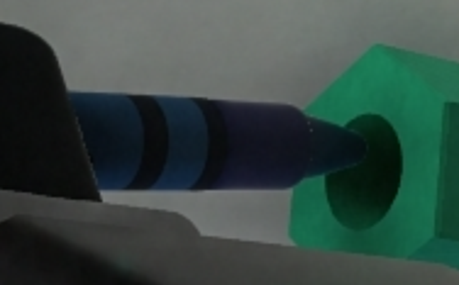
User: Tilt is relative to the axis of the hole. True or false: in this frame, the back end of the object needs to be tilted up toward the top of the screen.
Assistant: True
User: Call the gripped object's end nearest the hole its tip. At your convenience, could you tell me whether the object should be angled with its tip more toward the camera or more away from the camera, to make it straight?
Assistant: Toward
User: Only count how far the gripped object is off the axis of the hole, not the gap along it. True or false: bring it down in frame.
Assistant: True
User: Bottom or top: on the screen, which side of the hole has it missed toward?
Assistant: top
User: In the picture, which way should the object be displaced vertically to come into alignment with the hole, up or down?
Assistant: Down
